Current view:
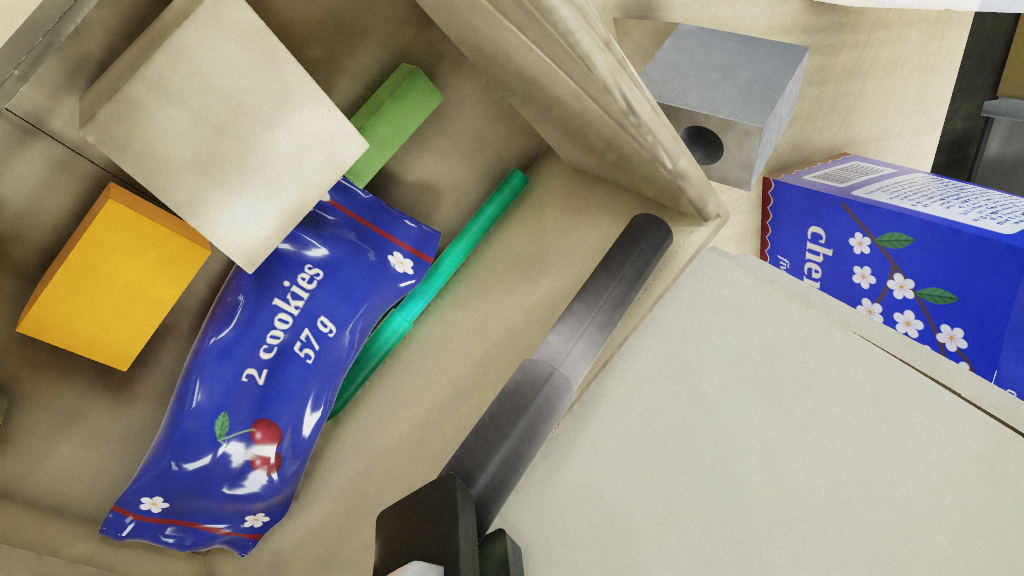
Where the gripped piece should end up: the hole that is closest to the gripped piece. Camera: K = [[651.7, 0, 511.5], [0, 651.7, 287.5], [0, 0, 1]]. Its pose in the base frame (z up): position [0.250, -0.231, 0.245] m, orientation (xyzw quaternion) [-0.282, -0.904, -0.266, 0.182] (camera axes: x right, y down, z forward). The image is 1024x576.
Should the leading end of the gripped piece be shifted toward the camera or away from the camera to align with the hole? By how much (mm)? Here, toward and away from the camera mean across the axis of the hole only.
toward, 3.5 mm
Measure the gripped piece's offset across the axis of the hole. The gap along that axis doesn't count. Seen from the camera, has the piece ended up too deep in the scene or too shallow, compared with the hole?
Too deep
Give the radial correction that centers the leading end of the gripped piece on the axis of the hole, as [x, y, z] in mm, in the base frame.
[-0.4, -3.8, 0.8]
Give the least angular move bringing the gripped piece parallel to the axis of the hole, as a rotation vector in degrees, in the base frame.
[-1, 0, 3]
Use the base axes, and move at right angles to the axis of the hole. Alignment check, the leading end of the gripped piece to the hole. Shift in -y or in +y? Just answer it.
-y
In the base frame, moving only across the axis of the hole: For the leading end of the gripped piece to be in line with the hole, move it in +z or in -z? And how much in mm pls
+z, 0.8 mm
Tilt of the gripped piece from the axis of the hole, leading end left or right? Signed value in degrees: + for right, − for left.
2
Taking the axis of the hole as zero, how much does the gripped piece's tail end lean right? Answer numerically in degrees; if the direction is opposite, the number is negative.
-2
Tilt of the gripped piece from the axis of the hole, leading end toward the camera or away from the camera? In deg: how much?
away, 3 degrees
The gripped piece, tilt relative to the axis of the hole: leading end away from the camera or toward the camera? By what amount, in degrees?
away, 3 degrees
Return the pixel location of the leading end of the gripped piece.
(652, 230)
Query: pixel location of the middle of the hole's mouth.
(700, 145)
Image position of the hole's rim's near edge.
(710, 129)
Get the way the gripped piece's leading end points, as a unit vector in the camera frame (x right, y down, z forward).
[0.54, -0.67, 0.51]
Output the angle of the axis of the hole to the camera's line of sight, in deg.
43 degrees
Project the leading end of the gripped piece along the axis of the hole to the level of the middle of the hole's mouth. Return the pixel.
(700, 155)
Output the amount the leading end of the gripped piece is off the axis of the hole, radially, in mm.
3.9 mm
